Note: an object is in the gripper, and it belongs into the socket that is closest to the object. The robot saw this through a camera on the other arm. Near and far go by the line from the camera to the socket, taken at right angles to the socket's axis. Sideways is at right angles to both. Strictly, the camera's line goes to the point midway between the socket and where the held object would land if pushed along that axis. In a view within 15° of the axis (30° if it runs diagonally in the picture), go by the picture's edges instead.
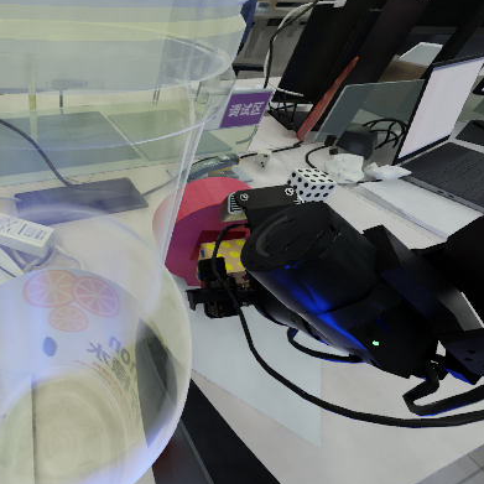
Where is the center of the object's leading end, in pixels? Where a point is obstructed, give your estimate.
(218, 257)
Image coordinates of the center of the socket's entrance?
(216, 246)
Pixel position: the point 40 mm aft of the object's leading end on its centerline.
(235, 278)
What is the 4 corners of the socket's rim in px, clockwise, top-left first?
(201, 230), (247, 231), (230, 261), (189, 260)
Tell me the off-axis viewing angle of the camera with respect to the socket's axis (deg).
51.6°
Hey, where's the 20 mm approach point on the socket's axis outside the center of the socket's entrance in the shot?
(222, 258)
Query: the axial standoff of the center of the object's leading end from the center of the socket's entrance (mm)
10.0 mm
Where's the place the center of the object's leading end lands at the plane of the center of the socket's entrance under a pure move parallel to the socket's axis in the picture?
(215, 252)
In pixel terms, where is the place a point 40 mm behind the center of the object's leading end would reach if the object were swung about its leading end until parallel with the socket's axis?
(230, 282)
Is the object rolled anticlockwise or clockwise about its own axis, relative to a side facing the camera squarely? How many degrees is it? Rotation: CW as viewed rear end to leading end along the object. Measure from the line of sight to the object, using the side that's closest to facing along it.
clockwise, 35.7°
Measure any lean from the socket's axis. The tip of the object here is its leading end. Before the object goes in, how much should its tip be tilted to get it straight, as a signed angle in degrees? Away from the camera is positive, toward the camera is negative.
-5.6°
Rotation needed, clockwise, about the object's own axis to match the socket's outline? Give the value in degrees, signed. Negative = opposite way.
6.6
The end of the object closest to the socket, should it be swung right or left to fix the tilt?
It should be swung right.
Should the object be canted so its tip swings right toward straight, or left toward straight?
Right
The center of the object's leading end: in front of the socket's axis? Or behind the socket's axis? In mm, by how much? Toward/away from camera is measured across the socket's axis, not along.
Can't tell exactly from this view: probably between 6.0 mm behind and 17.0 mm behind. A closer look or another angle would help.
